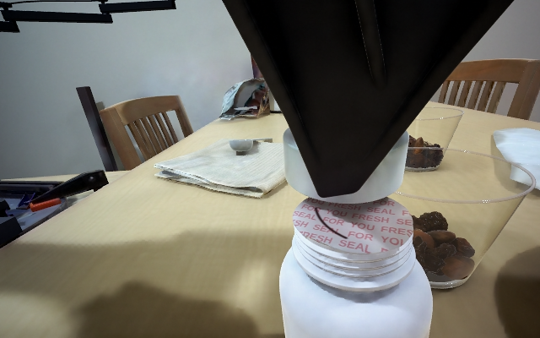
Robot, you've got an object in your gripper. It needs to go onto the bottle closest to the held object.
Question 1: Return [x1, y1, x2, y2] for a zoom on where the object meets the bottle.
[210, 60, 460, 310]
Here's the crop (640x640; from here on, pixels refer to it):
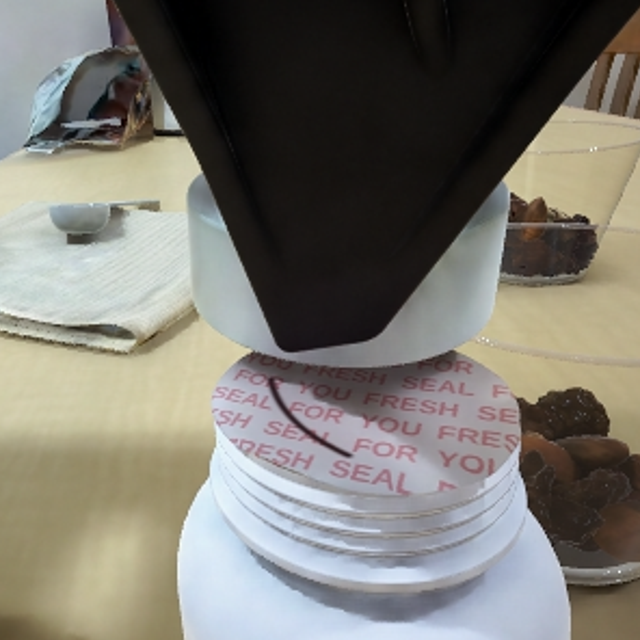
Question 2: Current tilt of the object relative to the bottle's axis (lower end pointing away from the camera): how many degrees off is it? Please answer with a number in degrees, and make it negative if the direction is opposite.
6
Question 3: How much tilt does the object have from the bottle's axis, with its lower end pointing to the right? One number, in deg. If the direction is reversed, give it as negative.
-3
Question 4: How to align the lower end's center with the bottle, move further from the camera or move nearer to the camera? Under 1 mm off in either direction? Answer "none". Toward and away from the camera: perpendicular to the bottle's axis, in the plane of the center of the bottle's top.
Nearer
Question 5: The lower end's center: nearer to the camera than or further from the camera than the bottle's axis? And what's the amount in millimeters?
Further, 22.4 mm
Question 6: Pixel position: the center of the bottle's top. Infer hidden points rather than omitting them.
(361, 391)
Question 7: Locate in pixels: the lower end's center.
(333, 286)
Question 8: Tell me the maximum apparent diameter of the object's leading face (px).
302 px
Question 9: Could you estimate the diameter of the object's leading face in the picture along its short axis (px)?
138 px
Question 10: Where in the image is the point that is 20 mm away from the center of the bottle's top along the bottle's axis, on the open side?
(361, 239)
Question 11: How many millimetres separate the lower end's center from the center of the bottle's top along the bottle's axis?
5.3 mm
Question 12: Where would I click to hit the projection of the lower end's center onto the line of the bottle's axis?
(361, 353)
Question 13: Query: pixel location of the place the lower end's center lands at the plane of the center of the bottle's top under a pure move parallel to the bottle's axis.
(334, 317)
